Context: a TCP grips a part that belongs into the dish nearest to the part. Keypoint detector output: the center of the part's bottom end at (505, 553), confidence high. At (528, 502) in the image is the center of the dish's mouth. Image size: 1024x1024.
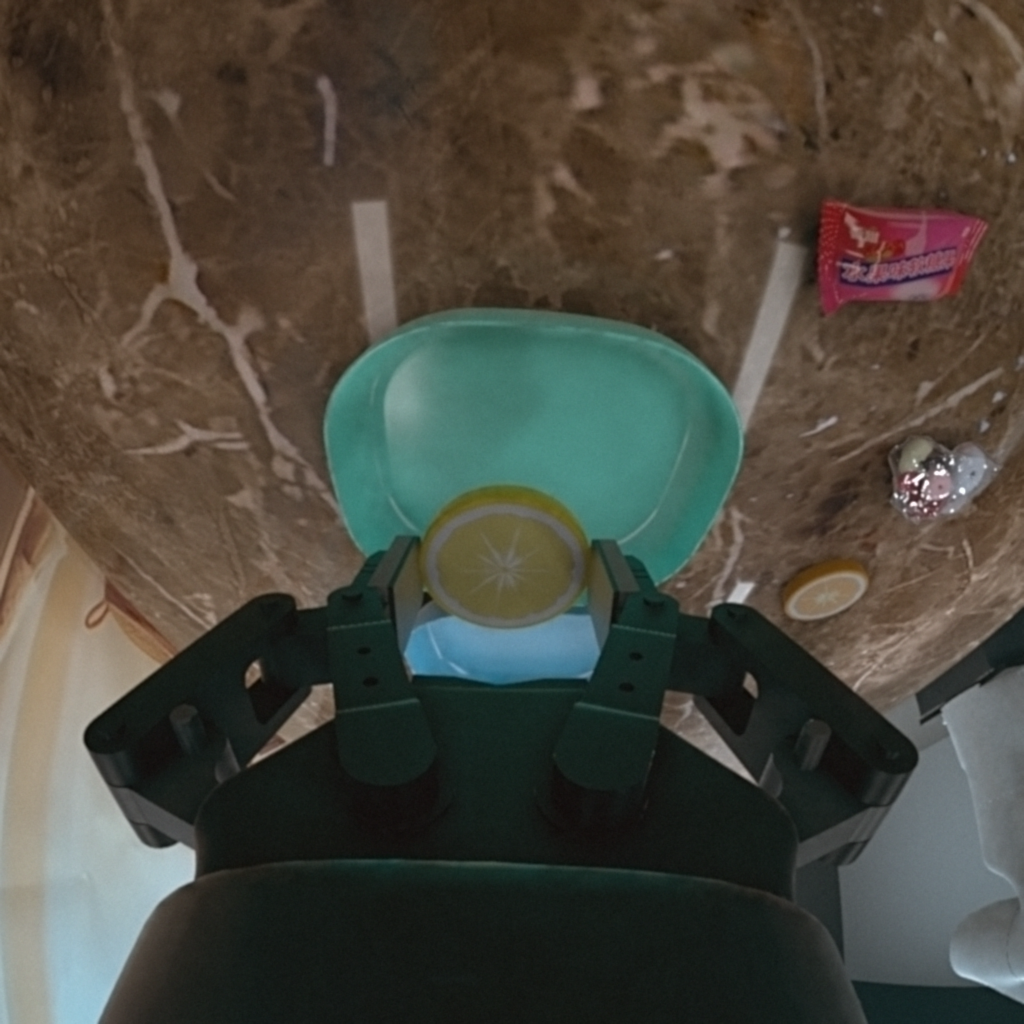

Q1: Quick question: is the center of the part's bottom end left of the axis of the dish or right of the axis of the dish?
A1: left

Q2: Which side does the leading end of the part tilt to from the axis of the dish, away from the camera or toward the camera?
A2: away

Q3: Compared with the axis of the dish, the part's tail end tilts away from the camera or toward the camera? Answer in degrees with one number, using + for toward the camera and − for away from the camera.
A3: 16
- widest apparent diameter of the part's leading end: 162 px
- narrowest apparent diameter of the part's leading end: 128 px
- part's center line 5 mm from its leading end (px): (505, 563)
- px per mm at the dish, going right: 3.0
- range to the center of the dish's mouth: 17.4 cm
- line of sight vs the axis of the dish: 49 degrees
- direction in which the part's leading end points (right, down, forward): [0.01, -0.55, 0.83]
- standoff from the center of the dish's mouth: 20 mm
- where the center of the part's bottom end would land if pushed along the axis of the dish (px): (508, 504)
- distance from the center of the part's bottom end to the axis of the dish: 7 mm
